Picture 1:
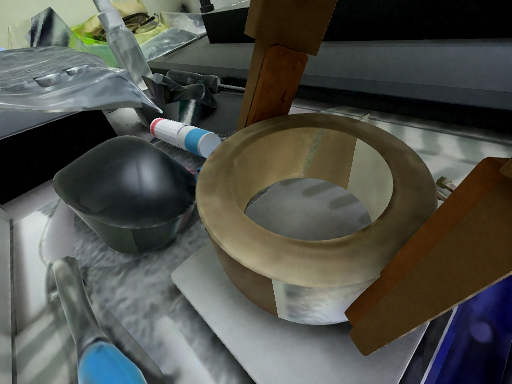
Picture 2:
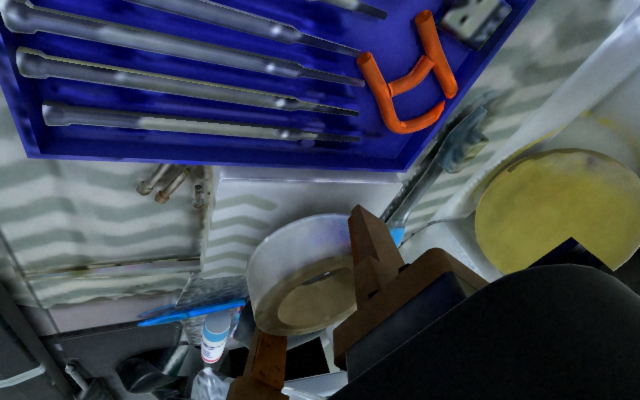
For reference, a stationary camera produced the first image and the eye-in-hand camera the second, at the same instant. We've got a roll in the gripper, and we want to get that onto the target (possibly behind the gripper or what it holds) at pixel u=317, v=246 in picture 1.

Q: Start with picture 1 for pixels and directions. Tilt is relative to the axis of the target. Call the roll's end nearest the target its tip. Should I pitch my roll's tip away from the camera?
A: No.
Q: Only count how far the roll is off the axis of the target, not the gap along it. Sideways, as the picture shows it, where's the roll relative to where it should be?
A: Too far left
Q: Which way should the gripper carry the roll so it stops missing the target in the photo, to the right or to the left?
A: It should carry it to the right.
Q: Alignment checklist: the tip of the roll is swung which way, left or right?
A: left
